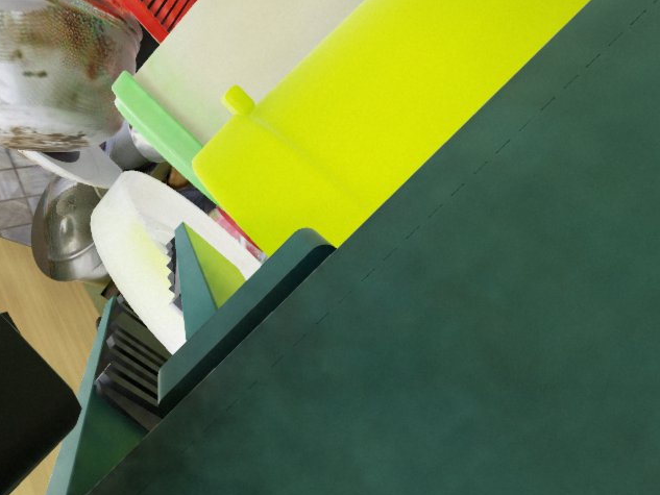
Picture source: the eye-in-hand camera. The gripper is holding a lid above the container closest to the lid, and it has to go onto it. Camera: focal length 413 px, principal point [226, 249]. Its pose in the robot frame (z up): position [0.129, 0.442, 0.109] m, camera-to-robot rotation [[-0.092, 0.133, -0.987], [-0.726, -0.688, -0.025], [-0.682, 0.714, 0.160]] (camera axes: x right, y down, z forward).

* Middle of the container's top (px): [305, 271]
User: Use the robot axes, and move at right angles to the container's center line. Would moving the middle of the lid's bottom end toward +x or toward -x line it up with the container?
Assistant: +x
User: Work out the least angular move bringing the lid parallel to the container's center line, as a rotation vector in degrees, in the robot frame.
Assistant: [0, 0, 0]
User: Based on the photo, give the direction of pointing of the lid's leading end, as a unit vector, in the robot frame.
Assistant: [0.01, -0.01, -1.00]
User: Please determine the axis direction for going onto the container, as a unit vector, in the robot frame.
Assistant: [0.00, 0.00, -1.00]
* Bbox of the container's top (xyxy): [190, 164, 431, 400]
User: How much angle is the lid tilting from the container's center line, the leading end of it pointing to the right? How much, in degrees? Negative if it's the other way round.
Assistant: 0
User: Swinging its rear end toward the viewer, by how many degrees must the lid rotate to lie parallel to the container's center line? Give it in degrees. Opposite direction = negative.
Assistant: 0
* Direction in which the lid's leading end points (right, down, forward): [0.69, -0.71, -0.17]
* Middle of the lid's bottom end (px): [245, 276]
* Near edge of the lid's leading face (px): [206, 298]
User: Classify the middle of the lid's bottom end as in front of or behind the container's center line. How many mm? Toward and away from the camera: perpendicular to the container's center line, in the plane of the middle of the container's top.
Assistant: Can't tell exactly from this view: somewhere between 11.0 mm in front and 10.0 mm behind. A closer look or another angle would help.
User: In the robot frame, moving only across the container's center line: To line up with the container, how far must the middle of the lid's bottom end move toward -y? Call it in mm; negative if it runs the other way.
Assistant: 15.0
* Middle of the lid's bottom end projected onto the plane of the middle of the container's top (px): [277, 243]
